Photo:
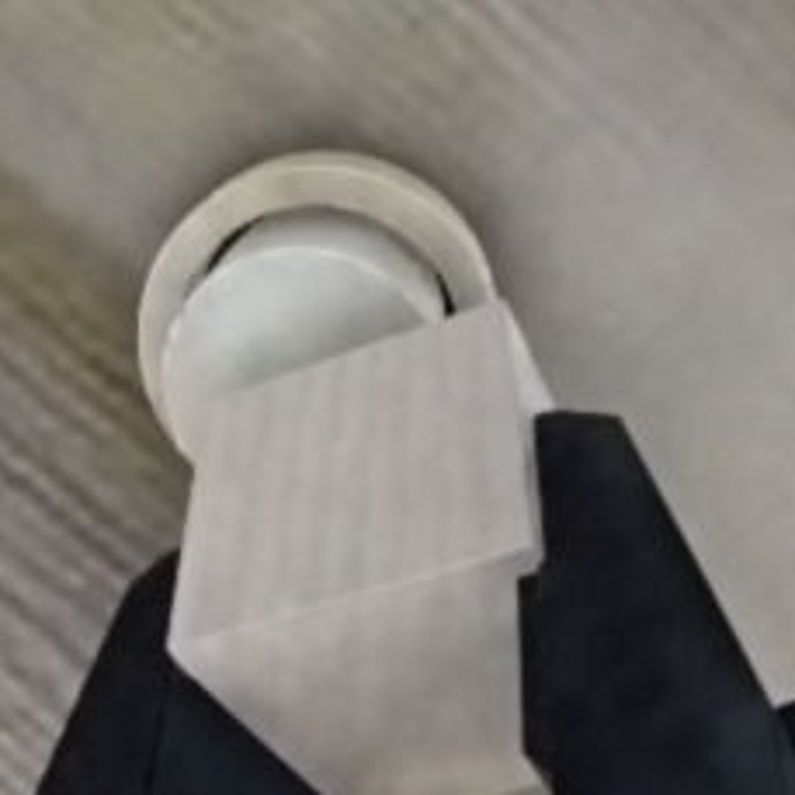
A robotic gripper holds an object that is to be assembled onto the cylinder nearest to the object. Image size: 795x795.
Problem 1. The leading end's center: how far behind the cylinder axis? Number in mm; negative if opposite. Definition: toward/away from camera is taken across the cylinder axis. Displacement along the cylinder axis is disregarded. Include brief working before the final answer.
Leading end at (413, 461), cylinder at (301, 388)
Gap along the axis ≈ 8.5 mm
Pushed straight on, it lands at (415, 432)
Its miss has a component of 21.5 px away from the viewer
Scale that way ≈ 9.38 px/mm
Offset = 21.5 / 9.38 = 2.3 mm
=> 2.3

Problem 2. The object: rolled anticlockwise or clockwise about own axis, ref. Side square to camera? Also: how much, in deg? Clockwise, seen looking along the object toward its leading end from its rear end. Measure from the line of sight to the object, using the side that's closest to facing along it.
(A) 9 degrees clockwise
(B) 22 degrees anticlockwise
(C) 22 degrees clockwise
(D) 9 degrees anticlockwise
B

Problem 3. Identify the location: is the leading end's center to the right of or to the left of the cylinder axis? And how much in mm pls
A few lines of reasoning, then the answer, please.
Leading end at (413, 461), cylinder at (301, 388)
Gap along the axis ≈ 8.5 mm
Pushed straight on, it lands at (415, 432)
Its miss has a component of 119.7 px to the right
Scale that way ≈ 9.89 px/mm
Offset = 119.7 / 9.89 = 12.1 mm
=> right, 12.1 mm

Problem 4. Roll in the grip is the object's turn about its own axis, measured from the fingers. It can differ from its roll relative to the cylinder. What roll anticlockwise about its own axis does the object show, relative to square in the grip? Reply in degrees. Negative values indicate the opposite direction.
-5

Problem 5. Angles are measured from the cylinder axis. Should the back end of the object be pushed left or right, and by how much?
Left, 6°

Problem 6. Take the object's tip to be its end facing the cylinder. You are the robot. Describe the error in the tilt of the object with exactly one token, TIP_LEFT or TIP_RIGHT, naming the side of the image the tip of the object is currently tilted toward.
TIP_LEFT

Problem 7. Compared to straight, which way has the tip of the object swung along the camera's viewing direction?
Toward the camera

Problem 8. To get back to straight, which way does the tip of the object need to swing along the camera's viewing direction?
Away from the camera
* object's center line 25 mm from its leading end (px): (418, 669)
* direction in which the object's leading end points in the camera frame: [0.01, -0.58, 0.81]
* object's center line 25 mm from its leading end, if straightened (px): (407, 572)
